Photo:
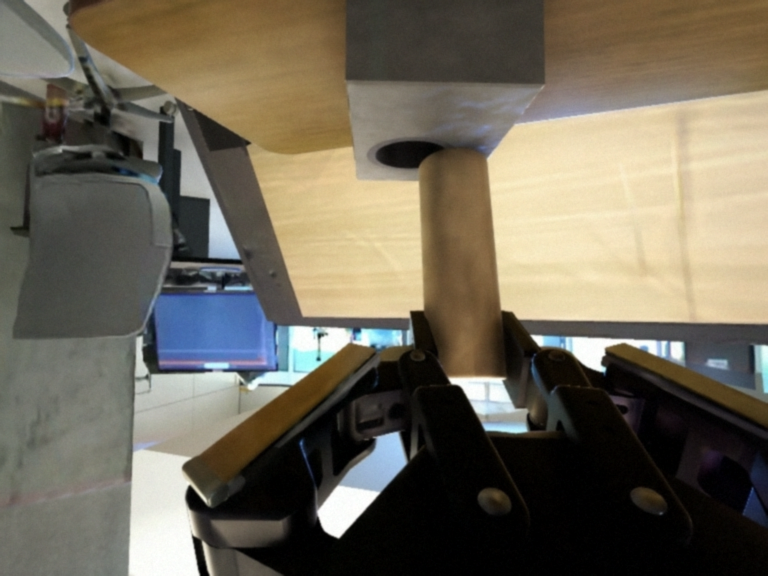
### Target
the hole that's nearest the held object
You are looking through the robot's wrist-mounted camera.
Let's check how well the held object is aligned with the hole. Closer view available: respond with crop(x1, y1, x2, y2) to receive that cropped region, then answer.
crop(300, 90, 640, 430)
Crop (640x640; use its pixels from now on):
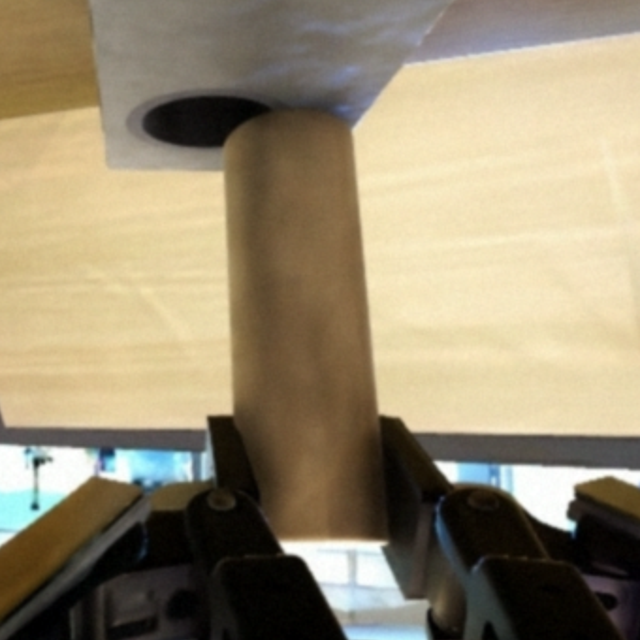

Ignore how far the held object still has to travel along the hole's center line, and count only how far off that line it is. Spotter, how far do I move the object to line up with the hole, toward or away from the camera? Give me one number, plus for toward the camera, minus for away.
+6.3 mm

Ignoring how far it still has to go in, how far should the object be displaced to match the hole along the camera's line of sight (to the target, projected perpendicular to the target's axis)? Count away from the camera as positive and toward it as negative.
-6.3 mm

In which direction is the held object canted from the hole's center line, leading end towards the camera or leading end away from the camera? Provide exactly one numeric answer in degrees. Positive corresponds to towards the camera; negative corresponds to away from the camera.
-13

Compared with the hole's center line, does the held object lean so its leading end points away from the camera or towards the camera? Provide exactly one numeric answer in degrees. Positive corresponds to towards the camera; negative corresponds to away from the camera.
-13

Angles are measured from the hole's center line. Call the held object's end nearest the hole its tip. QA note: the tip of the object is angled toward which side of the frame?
Left

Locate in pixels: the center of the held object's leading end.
(287, 145)

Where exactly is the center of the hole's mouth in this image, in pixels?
(210, 124)

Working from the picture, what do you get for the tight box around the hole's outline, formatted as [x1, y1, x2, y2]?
[141, 95, 279, 147]

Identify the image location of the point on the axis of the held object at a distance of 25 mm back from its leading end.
(293, 244)

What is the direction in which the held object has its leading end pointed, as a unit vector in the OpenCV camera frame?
[-0.01, -0.96, 0.28]

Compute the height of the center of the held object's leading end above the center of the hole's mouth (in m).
0.0033

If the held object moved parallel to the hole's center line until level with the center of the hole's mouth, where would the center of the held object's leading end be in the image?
(287, 131)
